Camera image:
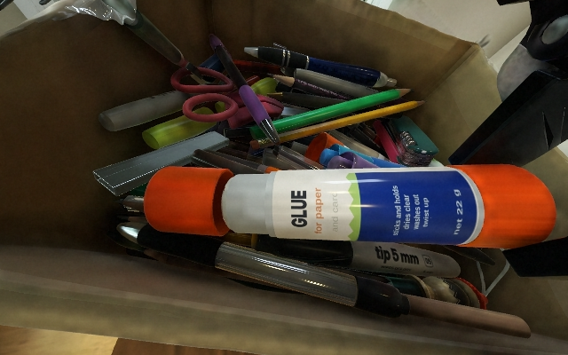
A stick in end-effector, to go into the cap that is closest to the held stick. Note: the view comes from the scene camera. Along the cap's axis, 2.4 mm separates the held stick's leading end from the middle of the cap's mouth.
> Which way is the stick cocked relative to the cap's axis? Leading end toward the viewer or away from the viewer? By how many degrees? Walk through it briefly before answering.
Leading end at (233, 203)
50 mm back along its center line: (358, 200)
If it were straight, that would be at (354, 207)
The difference has a component of 5.4 px toward the viewer
At about 0.86 px/mm, that's 5.4 / 0.86 = 6.3 mm
Its back end leans asin(6.3 / 50) = 7° that way, so its leading end points away from the viewer
So: away, 7°
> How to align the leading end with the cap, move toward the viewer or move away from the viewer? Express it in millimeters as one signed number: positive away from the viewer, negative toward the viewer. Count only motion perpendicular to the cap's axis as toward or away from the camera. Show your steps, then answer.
Leading end at (233, 203), cap at (226, 201)
Gap along the axis ≈ 2.4 mm
Pushed straight in, it lands at (228, 202)
Its miss has a component of 1.3 px away from the viewer
Scale that way ≈ 0.91 px/mm
Offset = 1.3 / 0.91 = 1.4 mm
So: -1.4
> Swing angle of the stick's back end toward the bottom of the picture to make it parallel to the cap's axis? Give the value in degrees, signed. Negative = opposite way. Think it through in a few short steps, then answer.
Leading end at (233, 203)
50 mm back along its center line: (358, 200)
If it were straight, that would be at (354, 207)
The difference has a component of 6.7 px toward the top of the picture
At about 2.61 px/mm, that's 6.7 / 2.61 = 2.6 mm
Its back end leans asin(2.6 / 50) = 3° that way, so its leading end points toward the bottom of the picture
So: 3
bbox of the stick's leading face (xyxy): [219, 176, 244, 230]
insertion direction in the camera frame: [-1.00, -0.03, 0.07]
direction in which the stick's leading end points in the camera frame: [-0.98, 0.04, 0.19]
